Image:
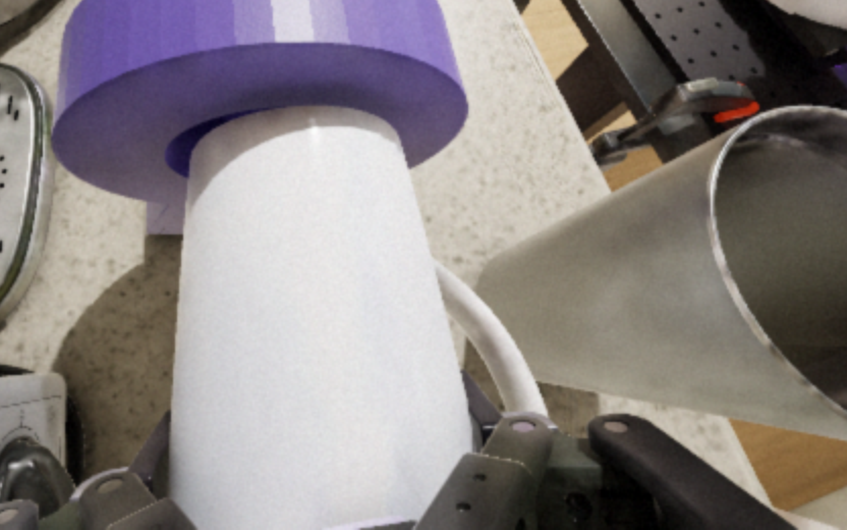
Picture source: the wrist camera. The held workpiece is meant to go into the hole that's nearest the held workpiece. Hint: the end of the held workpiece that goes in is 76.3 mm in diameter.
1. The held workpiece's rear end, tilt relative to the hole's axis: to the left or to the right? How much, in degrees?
Left, 1°

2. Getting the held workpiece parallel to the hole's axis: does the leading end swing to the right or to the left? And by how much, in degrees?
Left, 1°

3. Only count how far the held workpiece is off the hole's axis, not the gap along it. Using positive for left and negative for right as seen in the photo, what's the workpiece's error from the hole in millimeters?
-8.3 mm

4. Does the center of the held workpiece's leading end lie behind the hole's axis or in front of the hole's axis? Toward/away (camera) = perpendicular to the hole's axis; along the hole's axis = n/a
In front

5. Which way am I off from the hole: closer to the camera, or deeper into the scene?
Closer to the camera.

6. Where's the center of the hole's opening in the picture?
(274, 153)

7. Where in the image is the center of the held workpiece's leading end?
(296, 146)

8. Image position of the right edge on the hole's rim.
(376, 142)

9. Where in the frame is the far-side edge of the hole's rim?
(279, 184)

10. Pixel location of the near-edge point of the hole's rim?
(267, 107)

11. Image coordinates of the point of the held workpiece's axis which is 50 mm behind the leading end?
(310, 295)

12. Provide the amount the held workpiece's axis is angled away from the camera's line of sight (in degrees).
68°

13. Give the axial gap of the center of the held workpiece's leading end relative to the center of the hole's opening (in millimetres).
4.5 mm

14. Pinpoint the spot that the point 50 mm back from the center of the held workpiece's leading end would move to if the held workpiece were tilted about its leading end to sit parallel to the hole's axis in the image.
(313, 295)

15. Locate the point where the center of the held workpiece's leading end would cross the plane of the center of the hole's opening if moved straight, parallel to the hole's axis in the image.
(295, 135)
